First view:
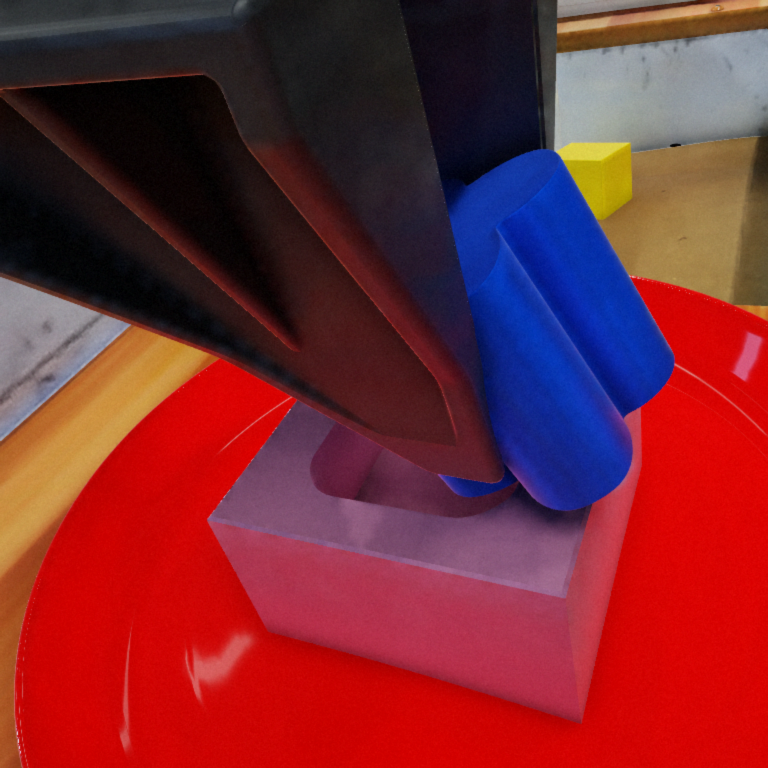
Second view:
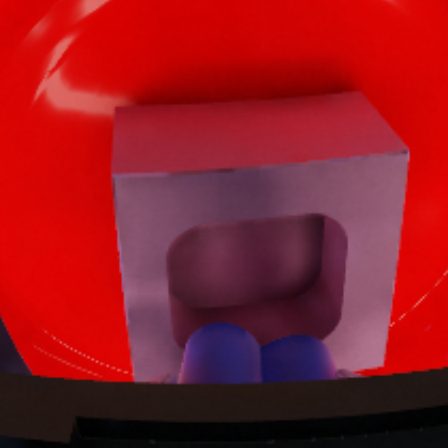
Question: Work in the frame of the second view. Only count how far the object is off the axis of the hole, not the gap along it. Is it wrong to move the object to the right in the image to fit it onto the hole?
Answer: No
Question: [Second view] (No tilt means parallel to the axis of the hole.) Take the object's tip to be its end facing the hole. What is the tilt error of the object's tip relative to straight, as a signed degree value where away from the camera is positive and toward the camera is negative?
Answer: +22°
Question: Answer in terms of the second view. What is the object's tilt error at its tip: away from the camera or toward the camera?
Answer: The tip is off by 22° away from the camera.
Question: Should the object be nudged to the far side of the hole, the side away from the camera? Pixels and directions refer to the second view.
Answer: No
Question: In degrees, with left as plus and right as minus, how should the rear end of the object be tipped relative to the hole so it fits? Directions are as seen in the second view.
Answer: -4°
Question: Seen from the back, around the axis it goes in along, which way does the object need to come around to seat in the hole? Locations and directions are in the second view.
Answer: Counterclockwise
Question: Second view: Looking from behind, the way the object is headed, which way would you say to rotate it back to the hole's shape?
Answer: Counterclockwise.
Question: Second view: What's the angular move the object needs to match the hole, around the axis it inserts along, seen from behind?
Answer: 13 degrees counterclockwise
